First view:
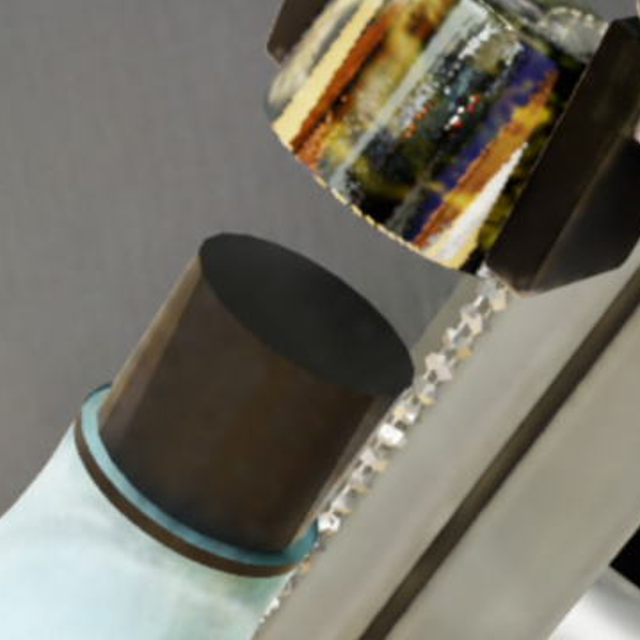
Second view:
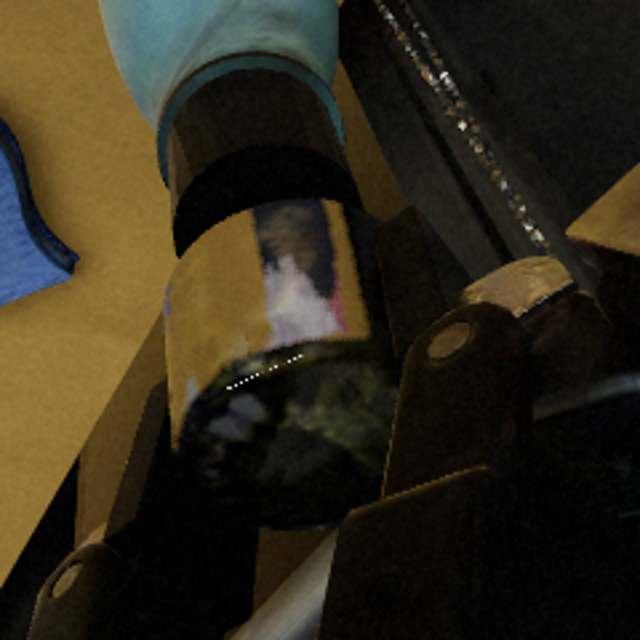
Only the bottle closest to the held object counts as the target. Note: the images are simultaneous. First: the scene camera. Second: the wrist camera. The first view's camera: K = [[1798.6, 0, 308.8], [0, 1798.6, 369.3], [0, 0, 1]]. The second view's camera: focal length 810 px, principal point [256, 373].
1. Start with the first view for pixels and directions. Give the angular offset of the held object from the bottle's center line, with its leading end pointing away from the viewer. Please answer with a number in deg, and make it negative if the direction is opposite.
-1

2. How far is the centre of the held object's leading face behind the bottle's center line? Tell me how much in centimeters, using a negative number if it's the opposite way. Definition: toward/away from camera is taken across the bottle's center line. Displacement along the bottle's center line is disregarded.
0.02

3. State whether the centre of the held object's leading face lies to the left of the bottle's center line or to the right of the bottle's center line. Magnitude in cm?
Left, 0.10 cm

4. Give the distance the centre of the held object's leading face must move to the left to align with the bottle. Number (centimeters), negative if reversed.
-0.10

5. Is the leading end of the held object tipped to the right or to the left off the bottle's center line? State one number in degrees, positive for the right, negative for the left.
-3

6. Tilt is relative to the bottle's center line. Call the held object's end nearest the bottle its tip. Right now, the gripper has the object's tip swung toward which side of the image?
Left
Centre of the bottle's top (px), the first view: [309, 310]
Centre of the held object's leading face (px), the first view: [386, 181]
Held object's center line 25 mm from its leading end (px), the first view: [504, 24]
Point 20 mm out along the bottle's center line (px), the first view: [388, 191]
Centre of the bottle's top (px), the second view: [269, 231]
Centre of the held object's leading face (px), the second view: [289, 302]
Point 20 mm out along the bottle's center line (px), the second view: [285, 303]
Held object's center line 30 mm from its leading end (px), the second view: [323, 457]
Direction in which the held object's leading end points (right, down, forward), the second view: [-0.12, -0.73, 0.67]
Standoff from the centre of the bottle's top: 2.09 cm
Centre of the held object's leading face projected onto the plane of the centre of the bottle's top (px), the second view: [272, 227]
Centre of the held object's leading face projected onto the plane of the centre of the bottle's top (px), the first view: [303, 306]
